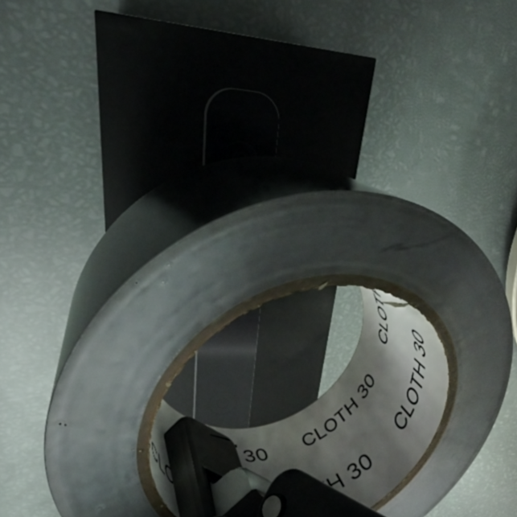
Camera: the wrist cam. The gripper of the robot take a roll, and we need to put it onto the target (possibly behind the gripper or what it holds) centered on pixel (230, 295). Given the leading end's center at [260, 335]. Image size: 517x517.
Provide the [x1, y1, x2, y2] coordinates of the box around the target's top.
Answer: [92, 7, 378, 479]
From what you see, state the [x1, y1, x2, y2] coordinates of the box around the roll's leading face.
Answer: [68, 156, 412, 470]
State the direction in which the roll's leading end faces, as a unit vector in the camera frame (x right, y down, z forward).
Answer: [-0.33, -0.42, 0.85]
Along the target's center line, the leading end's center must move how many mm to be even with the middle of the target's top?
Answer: 53.2 mm
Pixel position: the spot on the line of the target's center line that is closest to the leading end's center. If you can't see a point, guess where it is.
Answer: [251, 359]
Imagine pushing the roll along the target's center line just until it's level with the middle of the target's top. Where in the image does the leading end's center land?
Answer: [236, 277]
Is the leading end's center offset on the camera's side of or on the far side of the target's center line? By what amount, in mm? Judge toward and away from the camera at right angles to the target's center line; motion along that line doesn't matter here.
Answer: camera's side, 7.4 mm
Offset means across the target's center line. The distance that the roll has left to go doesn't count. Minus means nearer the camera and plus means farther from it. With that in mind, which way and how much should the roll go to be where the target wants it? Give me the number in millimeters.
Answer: +7.4 mm
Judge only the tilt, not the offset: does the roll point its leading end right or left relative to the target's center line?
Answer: left
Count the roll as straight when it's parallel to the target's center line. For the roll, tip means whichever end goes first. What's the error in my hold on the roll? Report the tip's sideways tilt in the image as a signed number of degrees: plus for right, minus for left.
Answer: -4°
